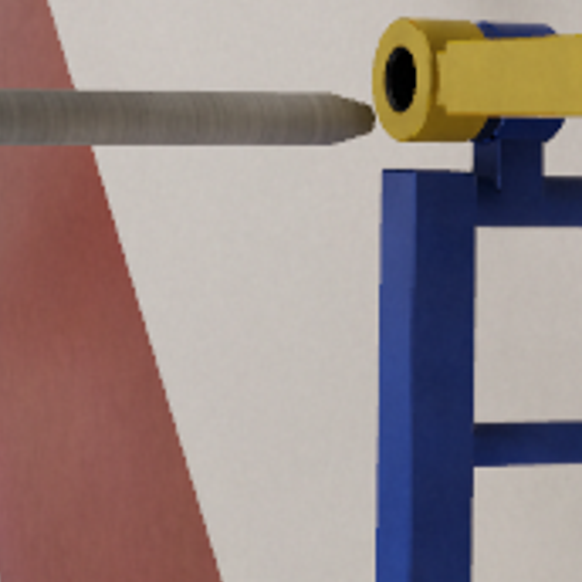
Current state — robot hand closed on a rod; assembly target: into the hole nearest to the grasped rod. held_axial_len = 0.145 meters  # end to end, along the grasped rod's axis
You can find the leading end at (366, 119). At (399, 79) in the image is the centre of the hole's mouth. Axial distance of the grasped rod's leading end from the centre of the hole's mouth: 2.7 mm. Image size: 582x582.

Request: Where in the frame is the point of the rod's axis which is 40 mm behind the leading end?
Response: (46, 117)
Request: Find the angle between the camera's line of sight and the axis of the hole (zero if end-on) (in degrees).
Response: 62 deg
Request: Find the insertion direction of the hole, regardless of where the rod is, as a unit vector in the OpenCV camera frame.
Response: [0.96, 0.03, 0.26]
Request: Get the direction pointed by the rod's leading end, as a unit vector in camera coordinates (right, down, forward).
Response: [0.93, 0.02, 0.37]
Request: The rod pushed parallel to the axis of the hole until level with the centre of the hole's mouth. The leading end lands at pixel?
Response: (388, 119)
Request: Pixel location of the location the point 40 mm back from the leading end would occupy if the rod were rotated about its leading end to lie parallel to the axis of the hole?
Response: (31, 112)
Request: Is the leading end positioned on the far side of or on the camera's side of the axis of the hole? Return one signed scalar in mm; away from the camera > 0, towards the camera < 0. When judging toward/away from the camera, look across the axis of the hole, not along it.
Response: 2.5
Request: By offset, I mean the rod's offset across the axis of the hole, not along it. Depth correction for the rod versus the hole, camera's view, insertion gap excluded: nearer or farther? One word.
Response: nearer
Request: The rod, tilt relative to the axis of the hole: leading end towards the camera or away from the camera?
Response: away
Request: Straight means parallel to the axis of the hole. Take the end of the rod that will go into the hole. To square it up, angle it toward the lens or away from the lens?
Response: Toward the lens
